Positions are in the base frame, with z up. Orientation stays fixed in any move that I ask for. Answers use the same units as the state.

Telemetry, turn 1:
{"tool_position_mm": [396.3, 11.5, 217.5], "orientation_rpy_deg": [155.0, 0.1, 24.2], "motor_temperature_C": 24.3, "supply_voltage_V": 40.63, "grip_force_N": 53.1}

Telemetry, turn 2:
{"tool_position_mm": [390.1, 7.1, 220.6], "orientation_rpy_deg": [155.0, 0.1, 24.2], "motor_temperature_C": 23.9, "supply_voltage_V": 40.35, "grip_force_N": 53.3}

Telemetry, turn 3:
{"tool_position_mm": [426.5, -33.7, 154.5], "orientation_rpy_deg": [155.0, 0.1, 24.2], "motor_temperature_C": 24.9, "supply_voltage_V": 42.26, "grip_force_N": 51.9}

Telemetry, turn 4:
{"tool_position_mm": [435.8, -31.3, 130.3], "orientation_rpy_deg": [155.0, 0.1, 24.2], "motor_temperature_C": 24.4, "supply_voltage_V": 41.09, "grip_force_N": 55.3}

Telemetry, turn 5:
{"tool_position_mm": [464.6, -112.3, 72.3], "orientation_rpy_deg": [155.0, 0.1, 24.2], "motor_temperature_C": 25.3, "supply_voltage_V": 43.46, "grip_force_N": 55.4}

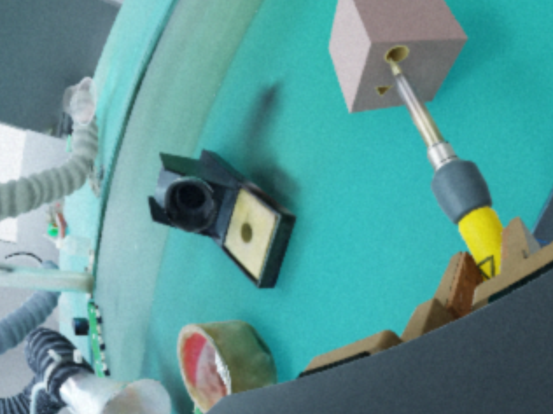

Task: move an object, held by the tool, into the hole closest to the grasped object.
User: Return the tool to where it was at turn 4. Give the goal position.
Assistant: [435.8, -31.3, 130.3]
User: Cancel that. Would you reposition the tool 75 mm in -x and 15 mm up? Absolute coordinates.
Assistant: [389.6, -112.3, 87.3]
